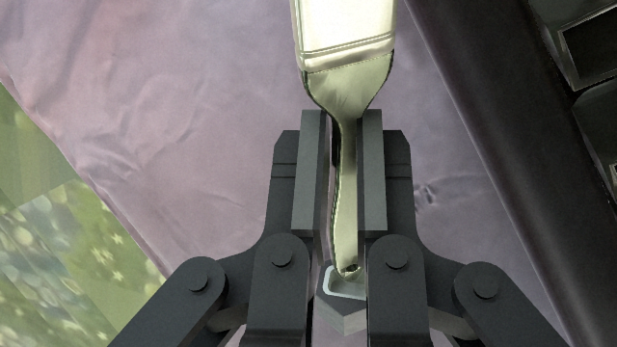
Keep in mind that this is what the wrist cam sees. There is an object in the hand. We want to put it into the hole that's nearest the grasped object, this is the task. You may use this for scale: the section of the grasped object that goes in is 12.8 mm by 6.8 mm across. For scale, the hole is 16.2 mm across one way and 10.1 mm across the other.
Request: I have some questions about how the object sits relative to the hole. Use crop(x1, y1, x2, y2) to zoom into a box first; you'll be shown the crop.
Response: crop(280, 180, 420, 320)
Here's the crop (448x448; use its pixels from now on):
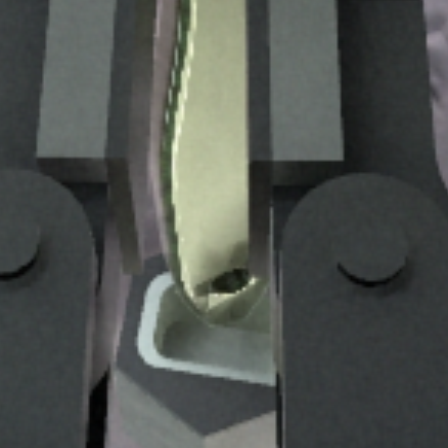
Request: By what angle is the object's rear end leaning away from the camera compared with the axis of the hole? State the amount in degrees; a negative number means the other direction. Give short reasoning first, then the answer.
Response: If it were straight, the object would be seen about 24° from end-on
It's seen about 29° from end-on
Its rear end leans 29 - 24 = 5° away from the camera, so its leading end points towards the camera
Answer: +5
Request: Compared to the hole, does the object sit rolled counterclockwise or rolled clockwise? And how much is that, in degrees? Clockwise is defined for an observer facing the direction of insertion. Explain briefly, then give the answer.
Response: Across its leading end, its midline runs from (197, 312) to (247, 296)
Matched to the hole, that would run from (196, 300) to (248, 308)
So it's rolled about 28° counterclockwise
Answer: 28 deg counterclockwise
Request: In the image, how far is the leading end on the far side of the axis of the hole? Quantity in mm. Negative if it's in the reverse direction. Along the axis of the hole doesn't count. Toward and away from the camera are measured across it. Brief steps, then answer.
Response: Leading end at (222, 304), hole at (221, 327)
Gap along the axis ≈ 2.5 mm
Pushed straight in, it lands at (222, 312)
Its miss has a component of 15.0 px away from the camera
Scale that way ≈ 7.64 px/mm
Offset = 15.0 / 7.64 = 2.0 mm
Answer: +2.0
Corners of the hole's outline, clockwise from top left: (163, 280), (292, 299), (281, 377), (149, 356)
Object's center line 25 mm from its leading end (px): (219, 193)
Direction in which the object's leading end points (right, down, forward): [0.07, 0.64, 0.77]
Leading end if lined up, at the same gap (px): (221, 319)
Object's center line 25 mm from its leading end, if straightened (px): (221, 209)
